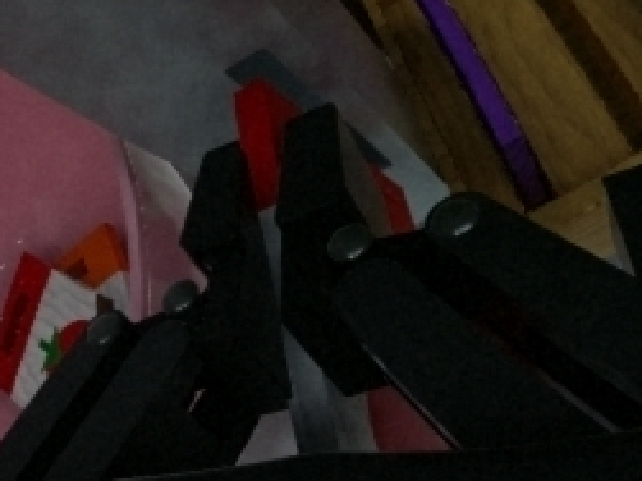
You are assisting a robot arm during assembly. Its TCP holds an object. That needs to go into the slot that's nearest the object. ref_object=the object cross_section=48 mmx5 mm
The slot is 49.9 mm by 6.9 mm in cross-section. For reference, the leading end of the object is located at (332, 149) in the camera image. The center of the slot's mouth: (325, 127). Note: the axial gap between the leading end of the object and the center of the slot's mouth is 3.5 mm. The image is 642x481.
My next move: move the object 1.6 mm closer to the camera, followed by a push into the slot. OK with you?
No. Swing the object's back end 4 degrees right and 2 degrees farther from the camera, pivoting on its leading end. Turn it 3 degrees clockwise, as seen from its back end. Then make that move, and slide it straight in.

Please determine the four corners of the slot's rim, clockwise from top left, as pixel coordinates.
(222, 71), (263, 46), (394, 164), (364, 179)

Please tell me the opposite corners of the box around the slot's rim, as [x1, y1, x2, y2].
[222, 46, 394, 179]

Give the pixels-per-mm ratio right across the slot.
6.0

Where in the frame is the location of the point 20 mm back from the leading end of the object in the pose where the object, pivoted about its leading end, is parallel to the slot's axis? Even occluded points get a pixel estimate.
(371, 257)

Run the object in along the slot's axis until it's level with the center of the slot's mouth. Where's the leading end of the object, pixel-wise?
(326, 132)
